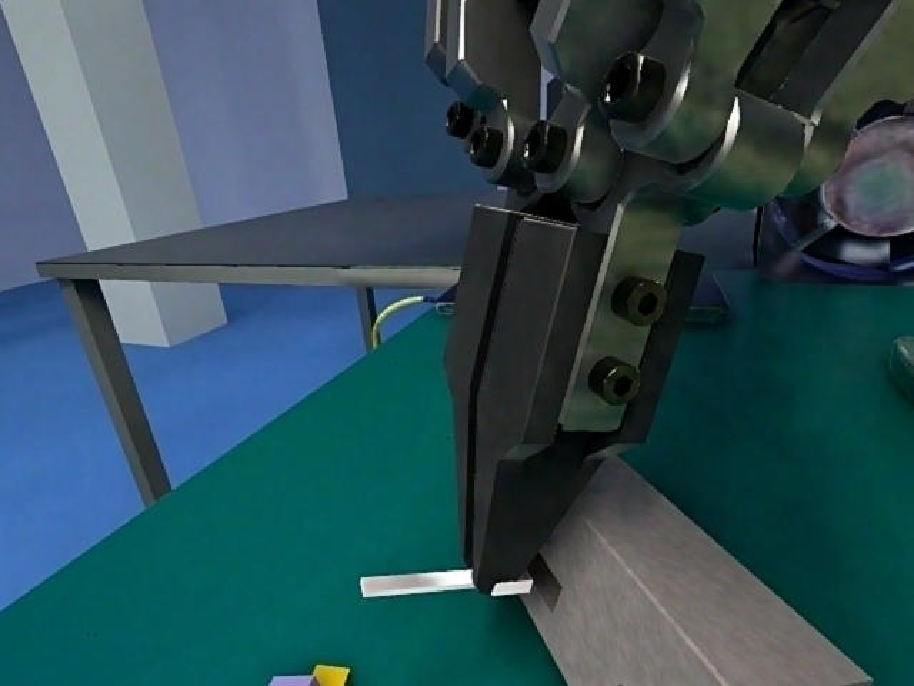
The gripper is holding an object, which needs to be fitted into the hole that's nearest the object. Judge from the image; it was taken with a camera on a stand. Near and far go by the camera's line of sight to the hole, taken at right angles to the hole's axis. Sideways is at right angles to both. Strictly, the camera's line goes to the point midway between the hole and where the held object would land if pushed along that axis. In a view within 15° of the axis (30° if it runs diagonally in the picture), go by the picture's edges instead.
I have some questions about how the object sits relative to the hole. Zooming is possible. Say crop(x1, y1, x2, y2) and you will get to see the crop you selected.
crop(310, 386, 610, 686)
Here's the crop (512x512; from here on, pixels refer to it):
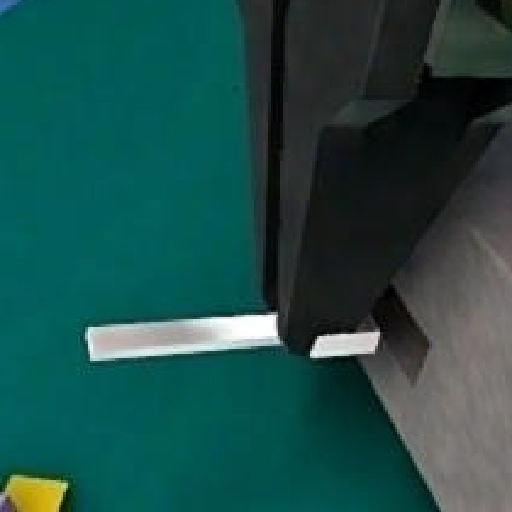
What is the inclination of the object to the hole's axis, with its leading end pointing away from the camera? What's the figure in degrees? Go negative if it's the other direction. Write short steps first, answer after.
If it were straight, the object would be seen about 60° from end-on
It's seen about 62° from end-on
Its tail end leans 62 - 60 = 2° farther from the camera, so its leading end points closer to the camera
=> -2
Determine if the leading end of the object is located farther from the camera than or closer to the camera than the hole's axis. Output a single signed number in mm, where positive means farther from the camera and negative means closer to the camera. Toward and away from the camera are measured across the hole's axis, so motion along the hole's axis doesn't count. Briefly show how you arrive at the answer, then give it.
Leading end at (362, 316), hole at (398, 329)
Gap along the axis ≈ 5.1 mm
Pushed straight in, it lands at (404, 315)
Its miss has a component of 7.4 px closer to the camera
Scale that way ≈ 5.17 px/mm
Offset = 7.4 / 5.17 = 1.4 mm
=> -1.4
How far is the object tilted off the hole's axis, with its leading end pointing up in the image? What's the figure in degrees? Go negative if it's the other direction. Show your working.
Leading end at (362, 316)
20 mm back along its center line: (175, 330)
If it were straight, that would be at (177, 321)
The difference has a component of 9.2 px down in the image
At about 11.77 px/mm, that's 9.2 / 11.77 = 0.8 mm
Its tail end leans asin(0.8 / 20) = 2° that way, so its leading end points up in the image
=> 2
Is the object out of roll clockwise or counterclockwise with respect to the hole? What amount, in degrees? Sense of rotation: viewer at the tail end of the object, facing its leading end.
counterclockwise, 1°
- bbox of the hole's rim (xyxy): [370, 273, 430, 389]
